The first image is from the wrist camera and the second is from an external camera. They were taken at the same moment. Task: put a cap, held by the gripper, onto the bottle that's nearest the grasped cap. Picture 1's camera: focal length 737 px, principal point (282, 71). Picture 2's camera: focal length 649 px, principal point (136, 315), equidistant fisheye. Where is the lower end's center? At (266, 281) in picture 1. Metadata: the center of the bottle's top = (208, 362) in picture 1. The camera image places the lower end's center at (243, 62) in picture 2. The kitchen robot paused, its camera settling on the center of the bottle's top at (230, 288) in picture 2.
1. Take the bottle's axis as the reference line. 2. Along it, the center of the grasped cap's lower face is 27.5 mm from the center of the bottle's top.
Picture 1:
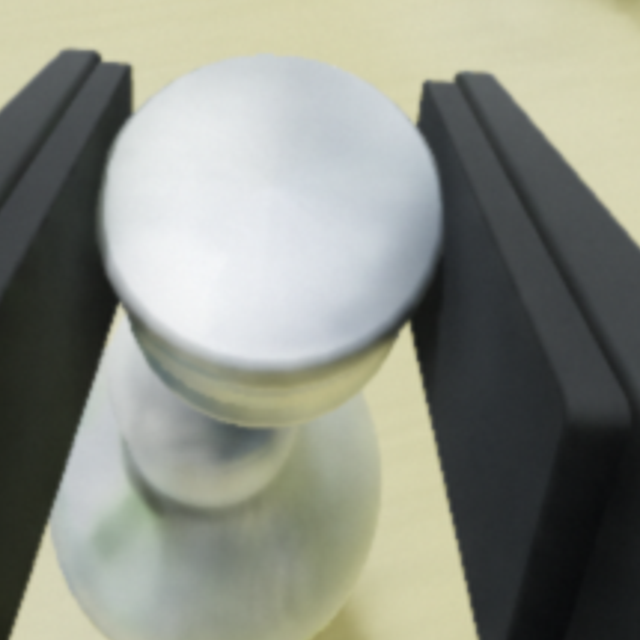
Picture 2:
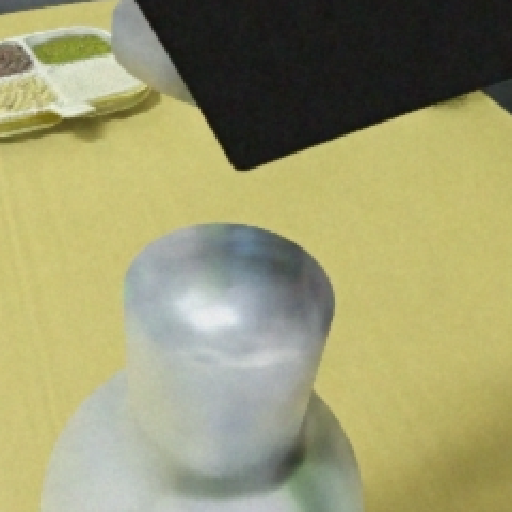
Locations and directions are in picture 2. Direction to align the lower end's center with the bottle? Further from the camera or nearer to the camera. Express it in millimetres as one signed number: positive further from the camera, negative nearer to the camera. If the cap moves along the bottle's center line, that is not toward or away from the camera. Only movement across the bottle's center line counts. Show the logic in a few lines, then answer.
Picture 2: lower end at (243, 62), bottle at (230, 288)
Picture 1: lower end at (266, 281), bottle at (208, 362)
Let g be the gap along the axis, d the offset away from picture 2's camera, and s the offset to the right in picture 2
s ≈ -0.8 mm
In picture 2 it looks 24.7 mm out along the axis: 0.72 g + 0.69 d = 24.7
In picture 1 it looks 6.8 mm across the axis (right is positive): 0.94 d - 0.34 s = 6.8
Solving: g = 27.7 mm, d = 6.9 mm
Final answer: -6.9
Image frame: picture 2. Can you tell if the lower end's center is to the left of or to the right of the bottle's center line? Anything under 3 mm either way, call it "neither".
neither
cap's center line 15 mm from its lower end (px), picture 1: (270, 223)
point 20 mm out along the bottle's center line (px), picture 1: (203, 303)
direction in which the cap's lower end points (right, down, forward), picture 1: [-0.04, 0.58, 0.82]
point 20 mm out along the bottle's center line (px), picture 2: (243, 153)
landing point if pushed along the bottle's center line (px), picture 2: (227, 252)
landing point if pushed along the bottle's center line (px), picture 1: (260, 366)
